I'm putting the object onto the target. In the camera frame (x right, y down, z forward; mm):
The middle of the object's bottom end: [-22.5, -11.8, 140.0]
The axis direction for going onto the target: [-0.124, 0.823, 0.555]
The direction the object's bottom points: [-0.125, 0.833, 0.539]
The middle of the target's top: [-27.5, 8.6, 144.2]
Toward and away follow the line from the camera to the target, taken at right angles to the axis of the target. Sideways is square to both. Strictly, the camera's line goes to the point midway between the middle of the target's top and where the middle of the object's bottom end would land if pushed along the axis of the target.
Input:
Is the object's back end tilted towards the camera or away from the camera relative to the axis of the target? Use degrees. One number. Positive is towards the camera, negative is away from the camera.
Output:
-1

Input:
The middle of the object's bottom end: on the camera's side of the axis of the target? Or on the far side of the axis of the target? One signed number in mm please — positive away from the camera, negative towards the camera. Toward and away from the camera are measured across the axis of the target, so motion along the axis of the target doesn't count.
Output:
7.5

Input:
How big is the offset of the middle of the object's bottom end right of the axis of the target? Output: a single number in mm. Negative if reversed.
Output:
3.6

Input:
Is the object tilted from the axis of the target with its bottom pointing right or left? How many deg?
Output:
0°
